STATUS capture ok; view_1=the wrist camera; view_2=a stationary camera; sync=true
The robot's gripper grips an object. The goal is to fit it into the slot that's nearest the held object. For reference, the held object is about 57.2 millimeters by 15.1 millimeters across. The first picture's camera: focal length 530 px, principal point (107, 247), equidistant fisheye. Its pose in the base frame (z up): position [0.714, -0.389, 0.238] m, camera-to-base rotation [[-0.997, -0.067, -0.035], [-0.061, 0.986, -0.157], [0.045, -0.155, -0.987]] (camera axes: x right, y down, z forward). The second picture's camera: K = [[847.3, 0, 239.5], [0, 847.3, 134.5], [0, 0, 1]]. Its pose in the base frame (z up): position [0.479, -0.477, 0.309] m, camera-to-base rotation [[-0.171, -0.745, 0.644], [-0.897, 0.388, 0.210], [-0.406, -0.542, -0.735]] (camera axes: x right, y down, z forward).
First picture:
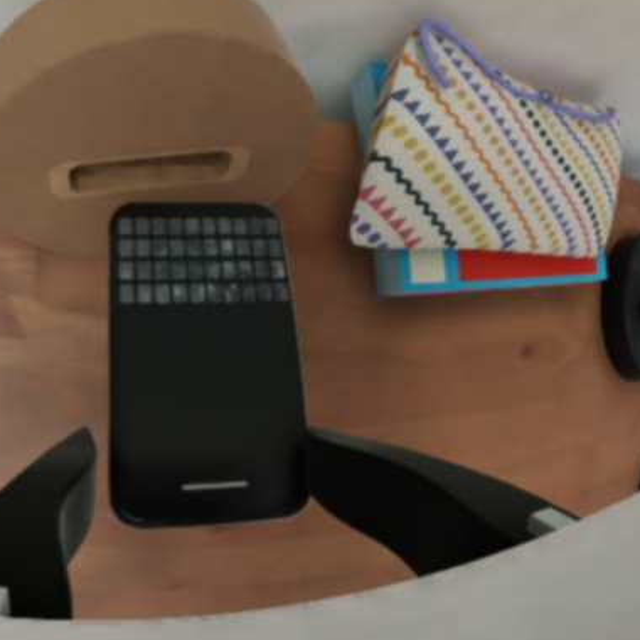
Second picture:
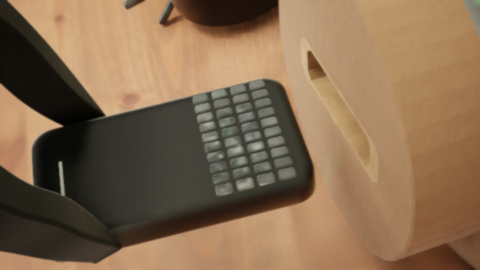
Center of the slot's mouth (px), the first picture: (151, 172)
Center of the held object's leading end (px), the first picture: (193, 208)
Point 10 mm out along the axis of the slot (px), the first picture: (156, 194)
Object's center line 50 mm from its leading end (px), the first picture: (204, 354)
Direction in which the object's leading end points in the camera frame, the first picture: [0.00, -0.89, 0.45]
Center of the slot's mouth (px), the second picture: (336, 106)
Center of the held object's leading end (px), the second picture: (300, 132)
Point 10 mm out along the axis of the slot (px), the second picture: (313, 113)
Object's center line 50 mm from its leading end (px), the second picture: (169, 165)
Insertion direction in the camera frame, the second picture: [0.94, -0.29, 0.17]
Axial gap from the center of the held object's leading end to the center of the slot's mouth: 19.7 mm
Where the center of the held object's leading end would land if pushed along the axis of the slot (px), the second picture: (348, 117)
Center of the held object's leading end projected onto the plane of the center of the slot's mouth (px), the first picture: (181, 163)
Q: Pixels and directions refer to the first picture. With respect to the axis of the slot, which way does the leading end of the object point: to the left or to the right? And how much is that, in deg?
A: Right, 8°
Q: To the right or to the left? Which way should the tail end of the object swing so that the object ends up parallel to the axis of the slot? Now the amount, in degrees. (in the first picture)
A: Right, 8°
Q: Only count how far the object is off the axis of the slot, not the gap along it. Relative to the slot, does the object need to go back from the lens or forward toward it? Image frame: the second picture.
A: Back from the lens, 9.8 mm.
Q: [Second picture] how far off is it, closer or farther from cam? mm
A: closer, 9.8 mm
